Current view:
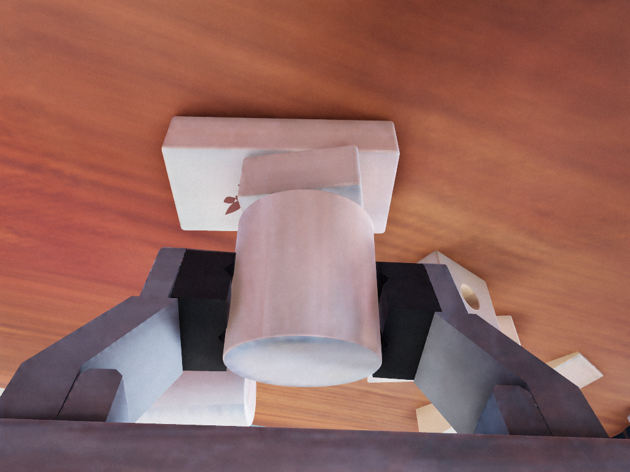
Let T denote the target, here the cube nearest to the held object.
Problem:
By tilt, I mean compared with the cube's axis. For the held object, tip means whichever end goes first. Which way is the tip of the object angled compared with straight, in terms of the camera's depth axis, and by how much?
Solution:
Toward the camera, 10°

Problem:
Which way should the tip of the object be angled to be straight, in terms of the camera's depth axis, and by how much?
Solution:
Away from the camera, 10°

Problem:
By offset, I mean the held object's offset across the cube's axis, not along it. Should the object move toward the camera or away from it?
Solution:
away

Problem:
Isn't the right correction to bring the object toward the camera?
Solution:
No
